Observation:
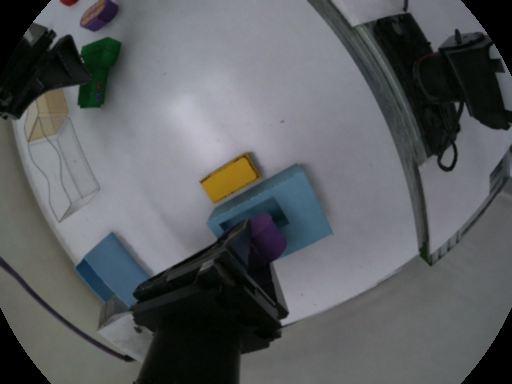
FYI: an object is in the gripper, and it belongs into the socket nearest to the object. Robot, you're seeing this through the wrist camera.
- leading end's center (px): x=253, y=231
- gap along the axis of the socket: 5.1 mm
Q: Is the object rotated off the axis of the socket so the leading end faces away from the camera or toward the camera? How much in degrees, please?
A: 6° toward
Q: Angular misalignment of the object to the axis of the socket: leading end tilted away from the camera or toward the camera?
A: toward
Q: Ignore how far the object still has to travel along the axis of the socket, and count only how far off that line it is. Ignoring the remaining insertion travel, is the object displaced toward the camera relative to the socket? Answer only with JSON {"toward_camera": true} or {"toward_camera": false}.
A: {"toward_camera": false}
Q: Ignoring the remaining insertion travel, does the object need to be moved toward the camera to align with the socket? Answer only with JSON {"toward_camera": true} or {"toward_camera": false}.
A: {"toward_camera": true}
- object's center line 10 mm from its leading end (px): x=251, y=237
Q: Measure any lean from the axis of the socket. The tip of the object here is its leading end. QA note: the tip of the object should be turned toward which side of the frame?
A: Left
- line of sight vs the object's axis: 37°
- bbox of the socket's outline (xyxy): [218, 195, 289, 248]
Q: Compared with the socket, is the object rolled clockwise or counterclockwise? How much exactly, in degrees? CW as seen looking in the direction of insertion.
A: 0°
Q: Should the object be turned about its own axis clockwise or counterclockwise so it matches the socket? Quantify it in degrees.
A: 0°
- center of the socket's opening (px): x=253, y=224
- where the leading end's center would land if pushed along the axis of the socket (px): x=253, y=229
